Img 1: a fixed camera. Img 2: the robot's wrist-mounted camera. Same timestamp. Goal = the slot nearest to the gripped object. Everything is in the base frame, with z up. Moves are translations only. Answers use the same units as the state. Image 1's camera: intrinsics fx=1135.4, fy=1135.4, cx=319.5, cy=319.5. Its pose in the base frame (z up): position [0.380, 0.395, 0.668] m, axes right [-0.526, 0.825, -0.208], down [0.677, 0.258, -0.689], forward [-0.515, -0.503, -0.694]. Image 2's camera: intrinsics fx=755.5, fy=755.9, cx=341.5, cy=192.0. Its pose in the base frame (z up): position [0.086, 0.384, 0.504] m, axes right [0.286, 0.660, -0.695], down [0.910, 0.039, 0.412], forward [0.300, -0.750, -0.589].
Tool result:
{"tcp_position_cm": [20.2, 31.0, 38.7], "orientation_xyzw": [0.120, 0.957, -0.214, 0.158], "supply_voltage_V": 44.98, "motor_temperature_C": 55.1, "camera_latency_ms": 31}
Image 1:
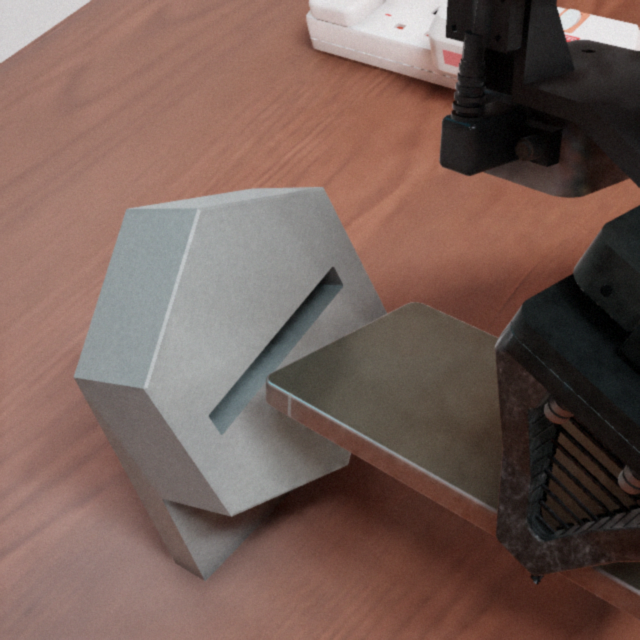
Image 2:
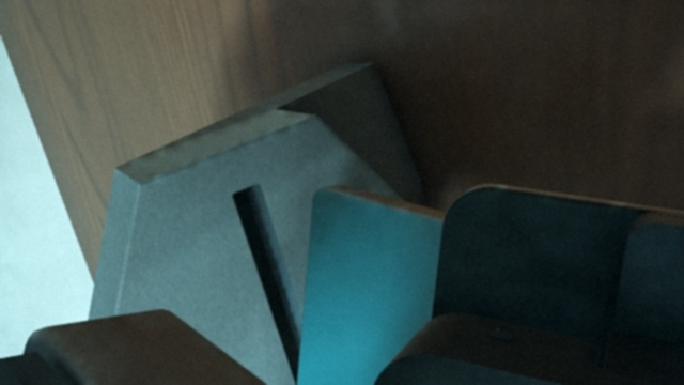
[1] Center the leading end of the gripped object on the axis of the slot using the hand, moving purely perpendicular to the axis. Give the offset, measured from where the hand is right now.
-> [0.4, 0.0, 0.1]

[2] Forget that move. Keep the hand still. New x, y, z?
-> [20.2, 31.0, 38.7]
